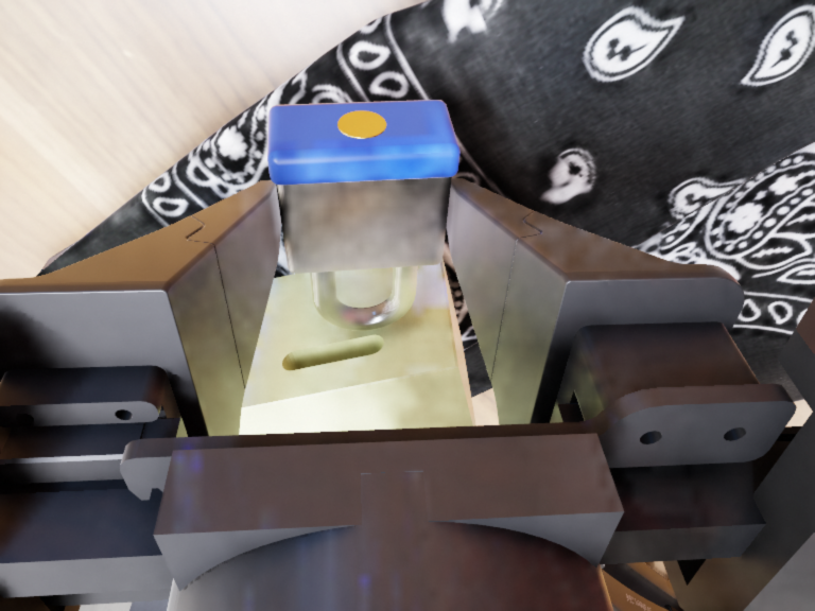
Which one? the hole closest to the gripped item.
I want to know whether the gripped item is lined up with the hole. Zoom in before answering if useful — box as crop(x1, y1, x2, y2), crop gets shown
crop(180, 130, 550, 500)
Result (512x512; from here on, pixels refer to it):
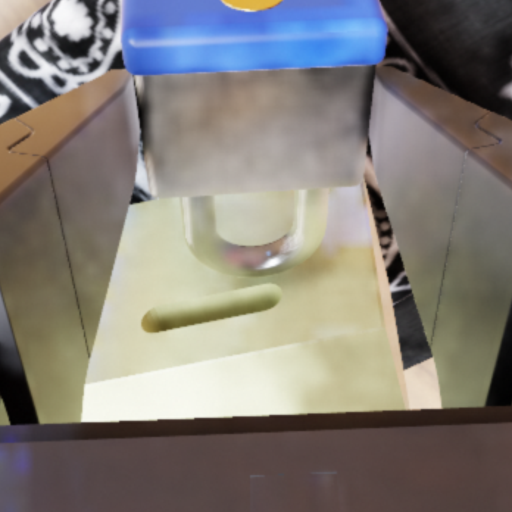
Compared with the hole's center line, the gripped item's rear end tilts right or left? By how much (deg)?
right, 11°
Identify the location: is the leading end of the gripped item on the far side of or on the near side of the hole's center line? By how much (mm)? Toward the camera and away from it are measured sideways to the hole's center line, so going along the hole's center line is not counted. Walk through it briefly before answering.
Leading end at [255, 272], hole at [211, 308]
Gap along the axis ≈ 2.2 mm
Pushed straight in, it lands at [258, 279]
Its miss has a component of 9.6 px to the far side
Scale that way ≈ 2.82 px/mm
Offset = 9.6 / 2.82 = 3.4 mm
Final answer: far side, 3.4 mm
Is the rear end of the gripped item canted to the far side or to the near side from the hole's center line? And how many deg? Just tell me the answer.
near side, 15°
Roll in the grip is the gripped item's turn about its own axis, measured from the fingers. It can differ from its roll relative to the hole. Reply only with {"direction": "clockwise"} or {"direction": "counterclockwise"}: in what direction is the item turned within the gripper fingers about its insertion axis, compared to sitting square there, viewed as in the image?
{"direction": "counterclockwise"}
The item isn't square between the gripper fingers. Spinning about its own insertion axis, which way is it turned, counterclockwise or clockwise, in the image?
counterclockwise
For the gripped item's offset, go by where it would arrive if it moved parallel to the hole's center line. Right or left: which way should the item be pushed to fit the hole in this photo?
It should be pushed to the left.
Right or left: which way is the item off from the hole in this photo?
It's off to the right.
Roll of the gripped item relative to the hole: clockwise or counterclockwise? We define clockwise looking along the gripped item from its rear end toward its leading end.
counterclockwise
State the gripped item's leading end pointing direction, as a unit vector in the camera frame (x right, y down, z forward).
[-0.04, 0.67, 0.74]
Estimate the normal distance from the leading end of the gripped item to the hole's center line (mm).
12.4 mm
